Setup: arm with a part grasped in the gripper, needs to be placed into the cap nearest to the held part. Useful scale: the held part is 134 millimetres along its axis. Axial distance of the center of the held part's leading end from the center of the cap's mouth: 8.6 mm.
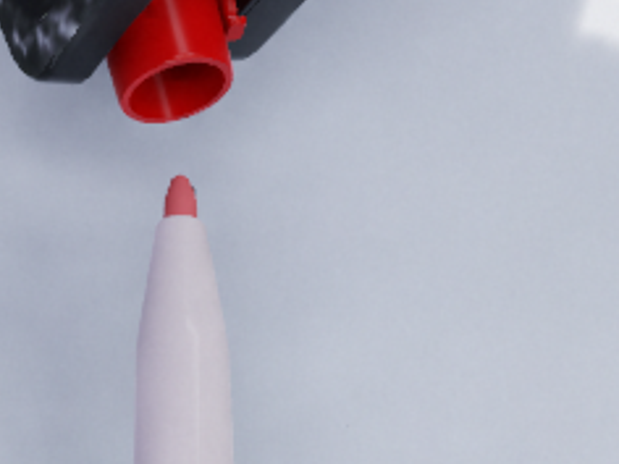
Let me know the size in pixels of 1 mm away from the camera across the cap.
5.7
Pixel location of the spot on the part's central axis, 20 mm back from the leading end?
(183, 406)
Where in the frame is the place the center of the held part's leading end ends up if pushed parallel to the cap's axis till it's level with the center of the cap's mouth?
(154, 81)
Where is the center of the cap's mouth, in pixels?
(177, 91)
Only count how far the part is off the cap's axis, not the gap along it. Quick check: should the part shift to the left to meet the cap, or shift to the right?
It should shift to the right.
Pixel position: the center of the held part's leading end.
(180, 176)
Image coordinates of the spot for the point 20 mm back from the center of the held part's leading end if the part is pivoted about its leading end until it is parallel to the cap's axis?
(241, 398)
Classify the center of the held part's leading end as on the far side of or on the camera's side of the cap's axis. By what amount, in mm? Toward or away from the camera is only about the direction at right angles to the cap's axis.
Camera's side, 2.9 mm
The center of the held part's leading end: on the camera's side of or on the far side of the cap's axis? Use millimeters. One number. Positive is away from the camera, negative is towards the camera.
-2.9
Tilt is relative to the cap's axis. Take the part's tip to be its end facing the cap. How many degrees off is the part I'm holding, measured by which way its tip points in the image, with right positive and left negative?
14.4°
